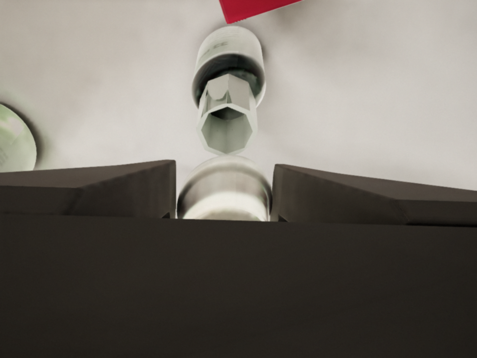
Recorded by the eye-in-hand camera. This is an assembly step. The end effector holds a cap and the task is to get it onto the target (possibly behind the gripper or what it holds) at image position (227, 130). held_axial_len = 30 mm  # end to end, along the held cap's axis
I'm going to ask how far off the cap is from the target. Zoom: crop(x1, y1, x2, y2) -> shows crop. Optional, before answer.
crop(120, 90, 330, 300)
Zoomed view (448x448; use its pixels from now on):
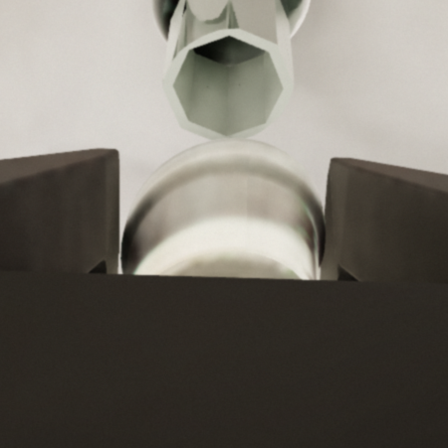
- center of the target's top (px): (228, 87)
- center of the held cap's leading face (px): (224, 225)
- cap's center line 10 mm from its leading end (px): (222, 259)
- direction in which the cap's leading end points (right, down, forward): [-0.01, -0.32, 0.95]
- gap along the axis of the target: 30.8 mm
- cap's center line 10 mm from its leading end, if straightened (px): (222, 275)
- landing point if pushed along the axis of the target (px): (227, 105)
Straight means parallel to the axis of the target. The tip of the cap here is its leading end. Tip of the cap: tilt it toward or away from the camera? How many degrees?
Toward, 11°
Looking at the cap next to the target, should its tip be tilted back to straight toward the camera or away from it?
Its tip should be tilted back toward the camera.
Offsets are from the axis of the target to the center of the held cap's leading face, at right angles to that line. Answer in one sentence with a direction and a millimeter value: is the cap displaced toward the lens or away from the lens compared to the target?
It is displaced 2.7 mm away from the lens.
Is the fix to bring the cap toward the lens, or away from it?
Toward the lens, 2.7 mm.
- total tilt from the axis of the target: 11°
